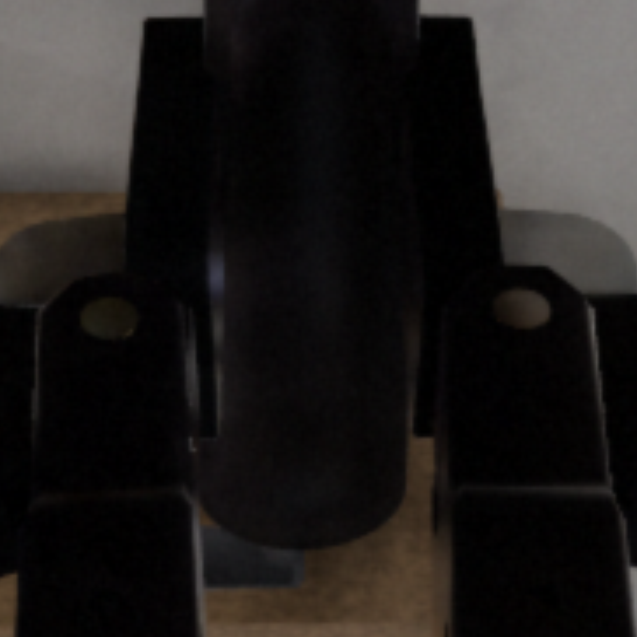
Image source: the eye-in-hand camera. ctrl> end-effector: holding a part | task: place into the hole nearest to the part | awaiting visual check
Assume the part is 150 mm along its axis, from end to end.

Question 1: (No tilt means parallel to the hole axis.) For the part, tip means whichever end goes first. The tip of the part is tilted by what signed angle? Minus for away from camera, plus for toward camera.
+8°
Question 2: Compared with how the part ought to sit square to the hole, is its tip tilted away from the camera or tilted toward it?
Toward it
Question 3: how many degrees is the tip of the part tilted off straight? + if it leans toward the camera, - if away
+8°
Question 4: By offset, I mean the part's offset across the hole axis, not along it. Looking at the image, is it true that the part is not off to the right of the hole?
No
